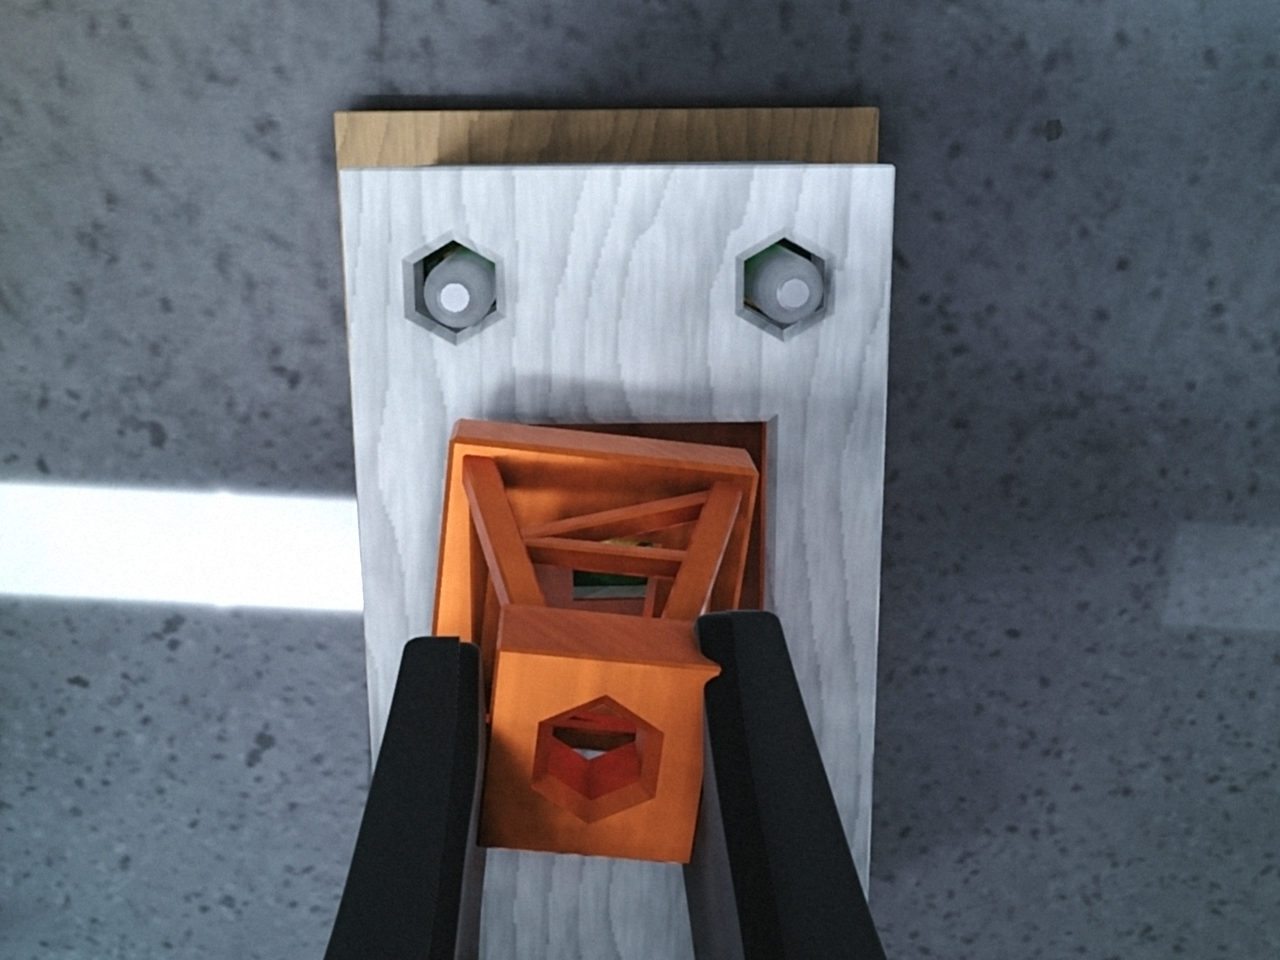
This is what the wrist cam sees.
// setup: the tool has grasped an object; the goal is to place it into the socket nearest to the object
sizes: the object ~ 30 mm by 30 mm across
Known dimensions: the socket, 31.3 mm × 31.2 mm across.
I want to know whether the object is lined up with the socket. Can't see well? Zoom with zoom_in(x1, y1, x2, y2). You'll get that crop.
zoom_in(410, 240, 1080, 910)
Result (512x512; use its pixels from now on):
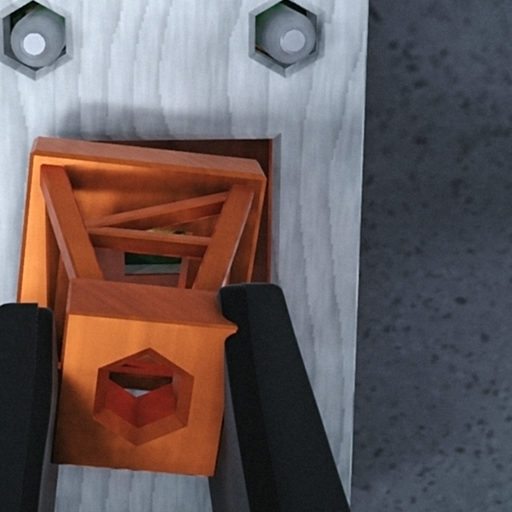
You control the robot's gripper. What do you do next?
Tilt the object's back end 3.5 degrees toward the camera, pivoting on its leading end. Roll it 7.5 degrees counterclockwise, as seen from its back end. Move the object 3.9 mm right and 1.2 mm away from the camera. Then push it straight in.
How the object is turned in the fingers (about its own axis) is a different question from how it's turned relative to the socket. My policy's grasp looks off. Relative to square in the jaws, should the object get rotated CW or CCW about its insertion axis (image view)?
CCW
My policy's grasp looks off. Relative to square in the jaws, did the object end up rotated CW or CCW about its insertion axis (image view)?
CW
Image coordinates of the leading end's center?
x=134, y=252
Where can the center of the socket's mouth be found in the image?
x=162, y=249
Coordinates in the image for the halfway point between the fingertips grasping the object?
x=138, y=313
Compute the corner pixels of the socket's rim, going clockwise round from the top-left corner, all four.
x=44, y=139, x=277, y=136, x=274, y=352, x=52, y=357
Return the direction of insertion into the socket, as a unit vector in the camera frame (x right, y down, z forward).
[-0.04, -0.23, 0.97]
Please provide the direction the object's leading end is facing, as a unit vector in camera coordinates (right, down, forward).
[-0.06, -0.29, 0.95]
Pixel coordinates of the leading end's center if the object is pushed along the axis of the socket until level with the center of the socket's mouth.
x=134, y=242
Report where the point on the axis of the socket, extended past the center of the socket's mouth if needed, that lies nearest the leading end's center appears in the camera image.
x=163, y=258
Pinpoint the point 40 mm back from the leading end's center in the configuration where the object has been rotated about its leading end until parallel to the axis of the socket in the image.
x=135, y=371
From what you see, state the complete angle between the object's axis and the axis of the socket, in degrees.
3.6 degrees
